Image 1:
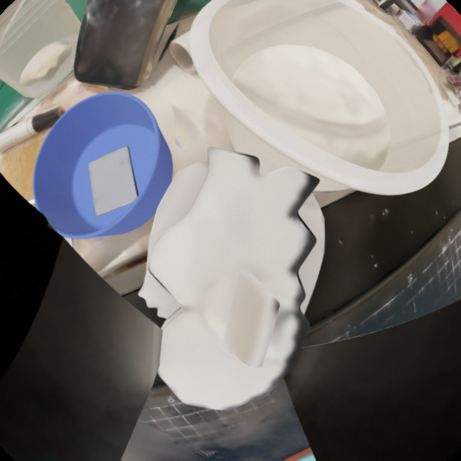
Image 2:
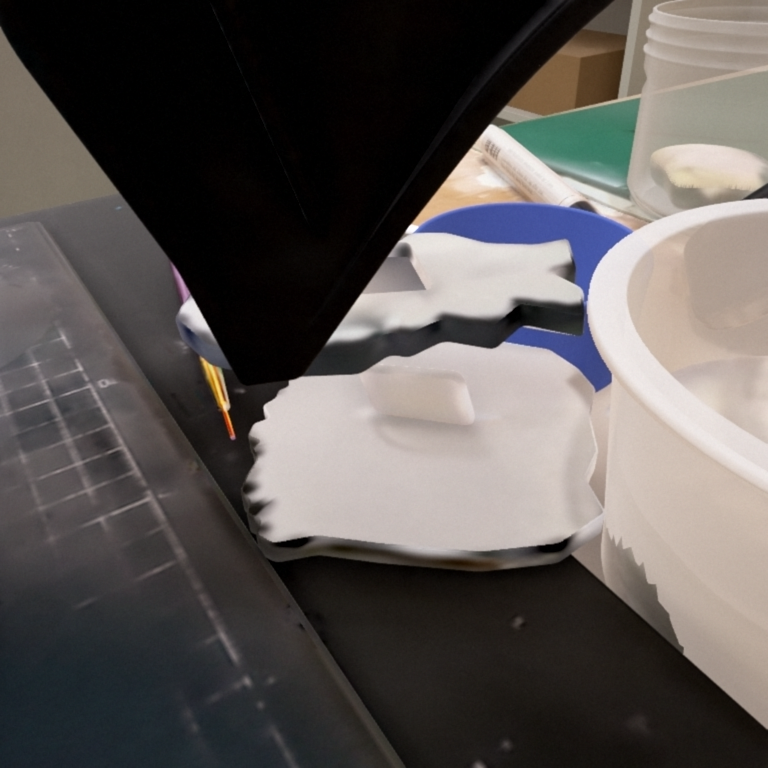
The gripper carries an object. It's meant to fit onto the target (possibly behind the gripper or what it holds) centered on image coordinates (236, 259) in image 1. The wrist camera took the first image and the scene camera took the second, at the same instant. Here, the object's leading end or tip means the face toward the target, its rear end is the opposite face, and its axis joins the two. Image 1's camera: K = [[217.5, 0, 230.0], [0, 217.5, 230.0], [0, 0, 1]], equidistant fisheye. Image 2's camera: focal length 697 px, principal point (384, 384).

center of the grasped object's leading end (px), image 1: (232, 302)
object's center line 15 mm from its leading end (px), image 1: (235, 327)
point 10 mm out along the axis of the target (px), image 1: (237, 262)
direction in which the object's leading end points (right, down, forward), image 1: [-0.04, -0.06, 1.00]
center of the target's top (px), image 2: (426, 422)
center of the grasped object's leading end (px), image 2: (381, 307)
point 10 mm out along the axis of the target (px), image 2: (426, 388)
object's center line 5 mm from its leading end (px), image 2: (378, 286)
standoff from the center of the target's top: 30.5 mm
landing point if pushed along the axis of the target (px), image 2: (385, 420)
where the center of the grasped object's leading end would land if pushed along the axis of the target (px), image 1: (230, 281)
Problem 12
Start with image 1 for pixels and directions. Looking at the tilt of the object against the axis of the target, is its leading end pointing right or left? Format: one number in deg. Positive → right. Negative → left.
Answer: -1
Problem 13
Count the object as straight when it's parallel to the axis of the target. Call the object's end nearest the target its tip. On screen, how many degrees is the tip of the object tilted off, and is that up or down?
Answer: 5°, up
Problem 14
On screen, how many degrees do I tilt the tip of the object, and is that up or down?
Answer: 5°, down
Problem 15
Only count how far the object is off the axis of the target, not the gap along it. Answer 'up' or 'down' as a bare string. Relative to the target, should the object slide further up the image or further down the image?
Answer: up
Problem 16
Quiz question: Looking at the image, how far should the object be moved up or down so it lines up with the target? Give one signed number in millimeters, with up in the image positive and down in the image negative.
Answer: +9.4 mm
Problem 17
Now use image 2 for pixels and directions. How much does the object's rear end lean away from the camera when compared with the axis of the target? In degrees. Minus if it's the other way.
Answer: -2
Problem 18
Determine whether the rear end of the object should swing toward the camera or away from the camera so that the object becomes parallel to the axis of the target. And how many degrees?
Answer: away, 2°
